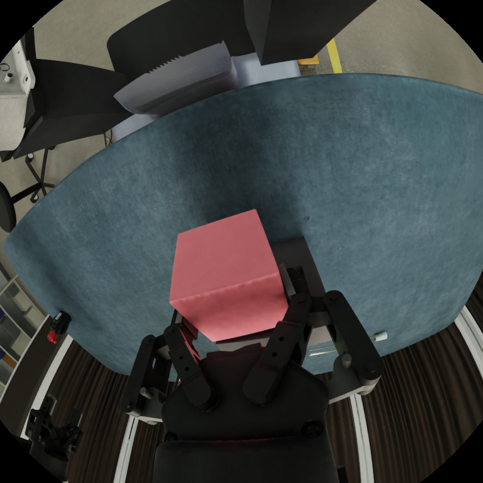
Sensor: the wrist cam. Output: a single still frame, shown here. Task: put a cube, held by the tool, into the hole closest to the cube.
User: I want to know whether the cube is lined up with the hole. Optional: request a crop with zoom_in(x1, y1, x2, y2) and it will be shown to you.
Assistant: zoom_in(120, 180, 340, 400)
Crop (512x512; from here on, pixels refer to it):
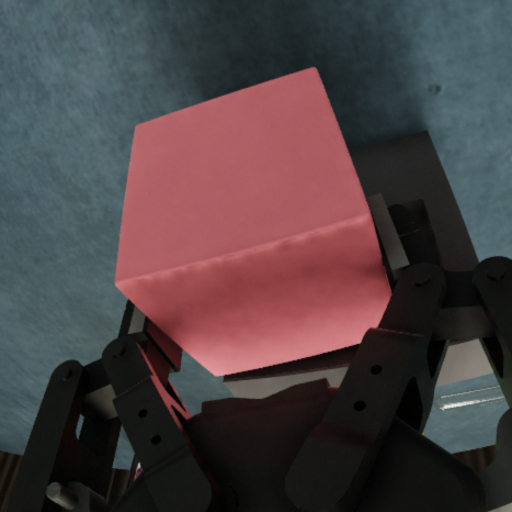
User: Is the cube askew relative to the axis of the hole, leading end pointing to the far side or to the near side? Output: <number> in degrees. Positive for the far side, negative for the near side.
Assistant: +11
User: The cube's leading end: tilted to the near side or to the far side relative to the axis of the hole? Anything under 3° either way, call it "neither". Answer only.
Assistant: Far side
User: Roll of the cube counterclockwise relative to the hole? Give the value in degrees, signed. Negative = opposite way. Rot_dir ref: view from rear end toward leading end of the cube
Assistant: +6
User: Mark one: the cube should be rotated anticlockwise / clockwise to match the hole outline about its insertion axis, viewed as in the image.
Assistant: clockwise
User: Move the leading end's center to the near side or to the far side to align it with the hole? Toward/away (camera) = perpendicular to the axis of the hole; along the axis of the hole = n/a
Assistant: Far side
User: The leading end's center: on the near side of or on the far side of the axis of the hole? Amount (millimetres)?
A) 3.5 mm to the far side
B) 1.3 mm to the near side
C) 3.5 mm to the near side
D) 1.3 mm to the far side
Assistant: C
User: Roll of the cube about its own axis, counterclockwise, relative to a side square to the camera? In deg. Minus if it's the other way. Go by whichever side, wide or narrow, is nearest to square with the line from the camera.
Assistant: -16
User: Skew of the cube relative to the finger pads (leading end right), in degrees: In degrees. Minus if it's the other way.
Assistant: -1
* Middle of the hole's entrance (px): (356, 267)
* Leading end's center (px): (292, 281)
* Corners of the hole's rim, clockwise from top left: (279, 229), (423, 197), (456, 314), (271, 349)
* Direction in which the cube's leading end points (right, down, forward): [0.28, 0.71, 0.65]
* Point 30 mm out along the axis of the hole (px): (339, 215)
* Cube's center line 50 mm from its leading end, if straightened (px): (249, 186)
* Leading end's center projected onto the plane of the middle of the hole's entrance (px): (298, 296)
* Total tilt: 11°
